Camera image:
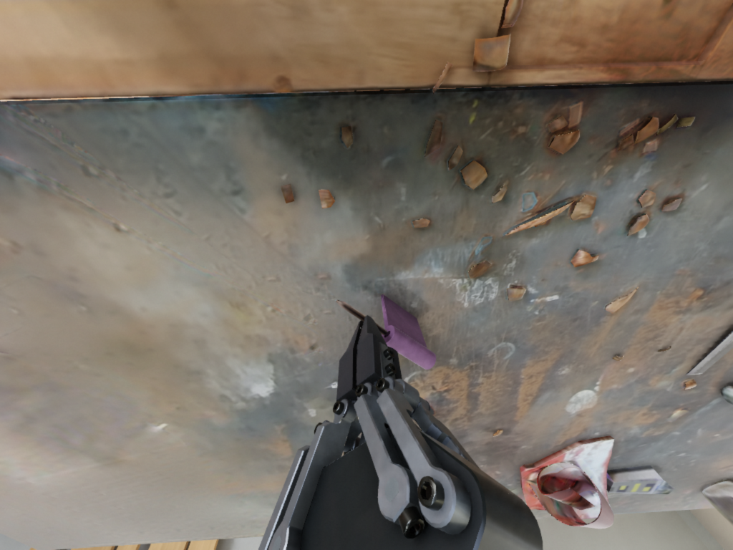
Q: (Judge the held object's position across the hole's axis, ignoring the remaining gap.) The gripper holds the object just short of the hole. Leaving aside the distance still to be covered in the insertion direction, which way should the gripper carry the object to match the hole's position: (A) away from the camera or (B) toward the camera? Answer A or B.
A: B
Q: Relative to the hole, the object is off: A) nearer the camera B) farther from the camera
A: B
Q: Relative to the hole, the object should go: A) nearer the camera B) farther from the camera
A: A
